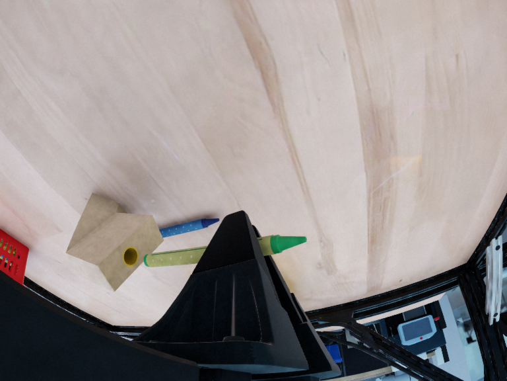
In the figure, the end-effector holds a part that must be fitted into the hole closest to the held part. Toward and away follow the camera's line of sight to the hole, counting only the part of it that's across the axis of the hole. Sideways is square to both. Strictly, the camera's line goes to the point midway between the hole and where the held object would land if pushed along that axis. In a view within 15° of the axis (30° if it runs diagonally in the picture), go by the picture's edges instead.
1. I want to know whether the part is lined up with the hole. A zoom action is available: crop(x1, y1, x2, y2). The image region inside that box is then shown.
crop(100, 220, 200, 320)
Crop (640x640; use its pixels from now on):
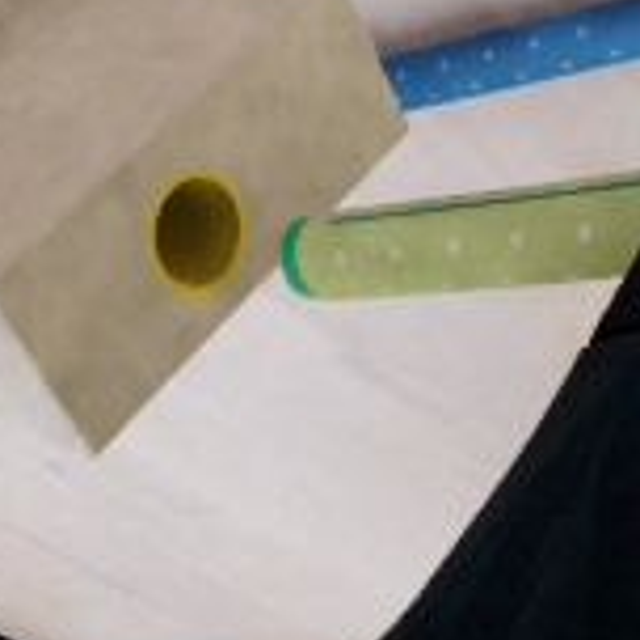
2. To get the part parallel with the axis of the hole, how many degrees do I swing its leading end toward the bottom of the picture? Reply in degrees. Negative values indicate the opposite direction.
-11
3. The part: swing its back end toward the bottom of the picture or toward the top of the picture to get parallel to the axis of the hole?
Down
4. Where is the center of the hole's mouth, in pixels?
[198, 232]
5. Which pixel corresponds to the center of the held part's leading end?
[309, 258]
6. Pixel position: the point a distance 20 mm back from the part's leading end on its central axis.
[461, 243]
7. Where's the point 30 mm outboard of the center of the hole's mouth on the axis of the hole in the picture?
[413, 283]
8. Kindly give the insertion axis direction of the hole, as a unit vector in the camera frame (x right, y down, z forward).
[-0.91, 0.02, 0.42]
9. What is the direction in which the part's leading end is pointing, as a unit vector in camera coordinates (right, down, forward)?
[-0.88, 0.23, 0.41]
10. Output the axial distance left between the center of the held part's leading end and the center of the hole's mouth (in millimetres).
17
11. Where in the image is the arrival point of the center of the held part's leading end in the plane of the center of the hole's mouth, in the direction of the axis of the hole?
[198, 231]
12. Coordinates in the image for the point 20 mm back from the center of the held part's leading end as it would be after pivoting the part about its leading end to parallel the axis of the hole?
[469, 293]
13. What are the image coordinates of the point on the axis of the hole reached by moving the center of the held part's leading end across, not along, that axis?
[309, 259]
